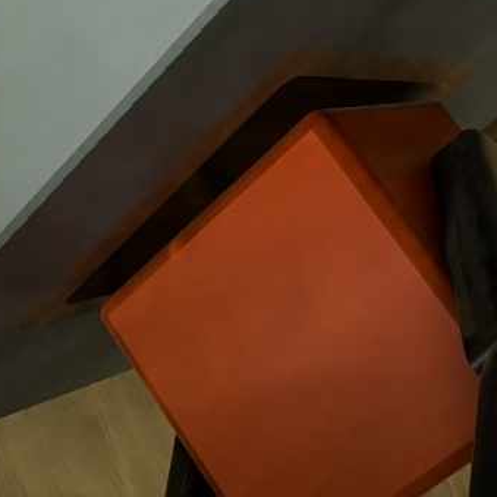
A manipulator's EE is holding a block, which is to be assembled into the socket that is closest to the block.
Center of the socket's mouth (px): (274, 184)
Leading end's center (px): (281, 191)
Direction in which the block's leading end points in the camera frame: [-0.59, -0.78, 0.18]
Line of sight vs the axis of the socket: 73°
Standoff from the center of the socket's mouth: 1.3 mm
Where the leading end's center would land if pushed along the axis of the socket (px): (275, 183)

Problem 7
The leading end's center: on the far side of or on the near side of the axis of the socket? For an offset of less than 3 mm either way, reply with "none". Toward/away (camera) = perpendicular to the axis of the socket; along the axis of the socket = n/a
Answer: none

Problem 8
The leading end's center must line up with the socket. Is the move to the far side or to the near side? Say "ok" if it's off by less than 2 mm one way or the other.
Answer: ok

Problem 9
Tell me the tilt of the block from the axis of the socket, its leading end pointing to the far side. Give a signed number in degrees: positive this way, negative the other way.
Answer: -4

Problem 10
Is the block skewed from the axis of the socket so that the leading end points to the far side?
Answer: No

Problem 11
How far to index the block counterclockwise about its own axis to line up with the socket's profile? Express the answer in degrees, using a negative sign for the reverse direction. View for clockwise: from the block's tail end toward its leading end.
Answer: 2

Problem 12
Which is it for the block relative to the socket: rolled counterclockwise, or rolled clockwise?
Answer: Clockwise
